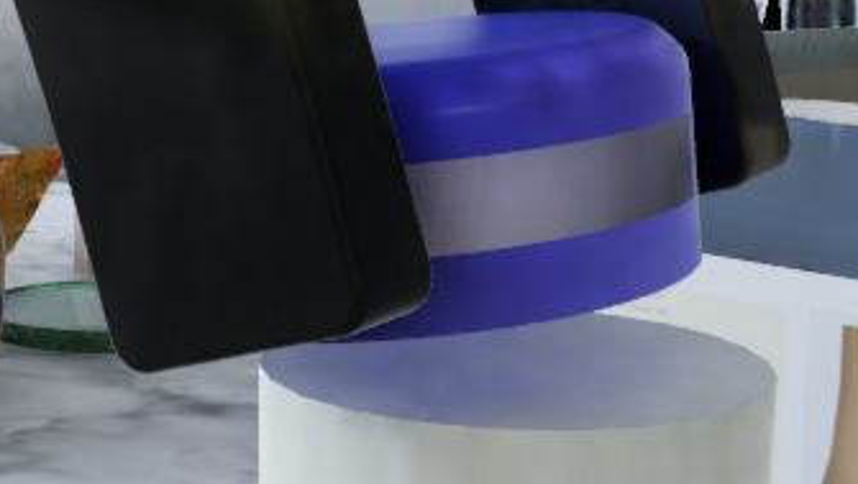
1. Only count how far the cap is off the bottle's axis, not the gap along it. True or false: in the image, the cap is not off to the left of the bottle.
False
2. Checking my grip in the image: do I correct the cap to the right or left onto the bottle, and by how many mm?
Right, 6.6 mm
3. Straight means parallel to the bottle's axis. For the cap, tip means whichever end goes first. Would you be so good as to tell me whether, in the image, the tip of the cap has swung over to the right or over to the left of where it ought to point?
It has swung 8° over to the right.
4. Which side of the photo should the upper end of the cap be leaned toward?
The right.
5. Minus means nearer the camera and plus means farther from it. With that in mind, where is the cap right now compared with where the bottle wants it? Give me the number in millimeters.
+4.2 mm
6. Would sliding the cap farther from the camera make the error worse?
Yes
